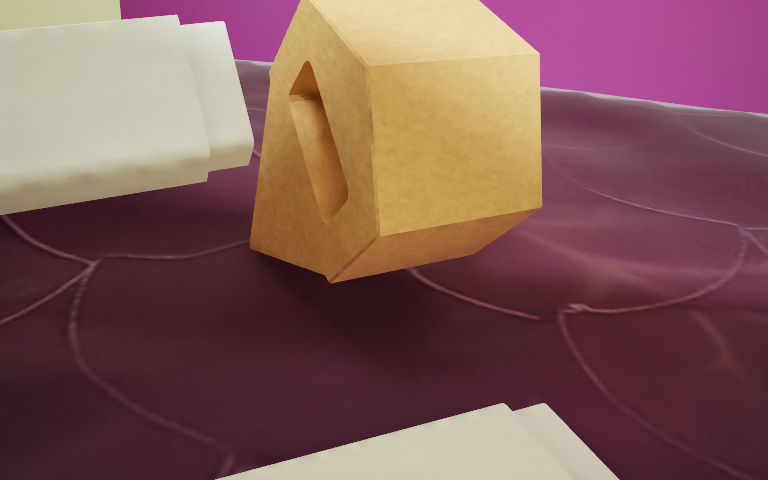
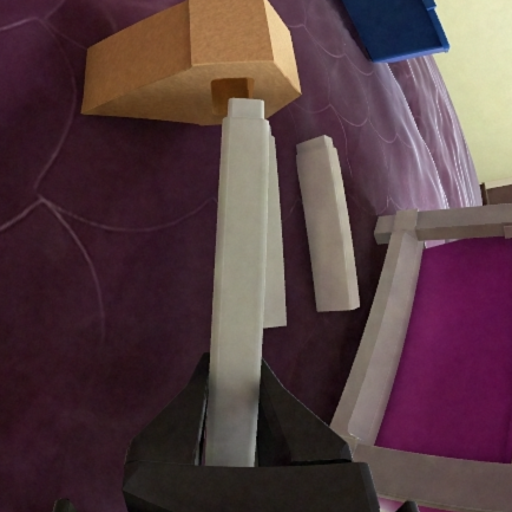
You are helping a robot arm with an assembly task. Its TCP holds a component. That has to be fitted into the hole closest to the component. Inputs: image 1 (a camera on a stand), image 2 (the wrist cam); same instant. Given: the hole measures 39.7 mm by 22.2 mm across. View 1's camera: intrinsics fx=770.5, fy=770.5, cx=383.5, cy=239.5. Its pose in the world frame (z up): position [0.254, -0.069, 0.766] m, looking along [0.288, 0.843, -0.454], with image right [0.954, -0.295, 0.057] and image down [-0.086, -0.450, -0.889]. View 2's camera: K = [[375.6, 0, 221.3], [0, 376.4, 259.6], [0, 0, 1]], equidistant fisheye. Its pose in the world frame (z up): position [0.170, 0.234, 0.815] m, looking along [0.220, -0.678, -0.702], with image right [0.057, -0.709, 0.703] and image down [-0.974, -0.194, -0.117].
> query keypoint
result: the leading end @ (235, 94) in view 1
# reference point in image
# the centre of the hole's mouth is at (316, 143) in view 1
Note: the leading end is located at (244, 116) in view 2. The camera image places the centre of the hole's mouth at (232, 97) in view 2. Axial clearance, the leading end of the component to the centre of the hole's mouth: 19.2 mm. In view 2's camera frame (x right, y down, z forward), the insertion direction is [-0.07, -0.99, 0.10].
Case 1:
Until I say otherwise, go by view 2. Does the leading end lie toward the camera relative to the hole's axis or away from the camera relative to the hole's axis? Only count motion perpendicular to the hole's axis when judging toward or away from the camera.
toward
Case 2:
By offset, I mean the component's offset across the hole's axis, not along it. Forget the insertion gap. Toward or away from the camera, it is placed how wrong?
Too much toward the camera
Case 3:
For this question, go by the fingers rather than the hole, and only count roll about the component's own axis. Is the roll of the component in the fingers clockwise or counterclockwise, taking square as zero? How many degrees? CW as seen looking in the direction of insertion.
1 degree counterclockwise
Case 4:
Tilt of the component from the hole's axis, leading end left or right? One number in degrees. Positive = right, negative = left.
7
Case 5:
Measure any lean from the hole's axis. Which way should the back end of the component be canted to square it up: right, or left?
It should be canted right.
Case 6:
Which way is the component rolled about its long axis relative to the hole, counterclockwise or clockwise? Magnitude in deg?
1 degree clockwise
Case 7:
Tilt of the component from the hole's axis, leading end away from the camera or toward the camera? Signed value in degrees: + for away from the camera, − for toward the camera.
1
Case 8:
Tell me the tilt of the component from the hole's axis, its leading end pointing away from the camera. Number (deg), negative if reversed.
1
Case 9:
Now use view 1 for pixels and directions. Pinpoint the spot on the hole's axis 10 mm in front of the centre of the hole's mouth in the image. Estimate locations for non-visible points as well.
(280, 147)
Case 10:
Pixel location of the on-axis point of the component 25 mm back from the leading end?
(133, 107)
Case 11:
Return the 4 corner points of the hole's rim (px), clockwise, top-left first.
(308, 54), (350, 196), (324, 228), (286, 97)
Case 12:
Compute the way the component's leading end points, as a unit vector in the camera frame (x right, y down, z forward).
[0.93, -0.19, 0.32]
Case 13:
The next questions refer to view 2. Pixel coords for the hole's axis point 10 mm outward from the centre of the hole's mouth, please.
(233, 113)
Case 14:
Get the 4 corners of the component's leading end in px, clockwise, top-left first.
(228, 97), (264, 100), (257, 131), (226, 129)
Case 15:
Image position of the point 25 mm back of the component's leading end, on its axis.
(242, 162)
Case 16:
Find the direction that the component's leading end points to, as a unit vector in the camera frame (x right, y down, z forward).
[0.05, -0.99, 0.11]
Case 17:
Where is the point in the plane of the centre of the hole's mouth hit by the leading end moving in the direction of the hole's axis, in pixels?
(240, 83)
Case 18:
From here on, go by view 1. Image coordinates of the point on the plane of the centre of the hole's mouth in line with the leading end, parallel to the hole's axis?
(307, 88)
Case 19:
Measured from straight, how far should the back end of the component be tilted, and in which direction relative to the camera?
6°, toward the camera
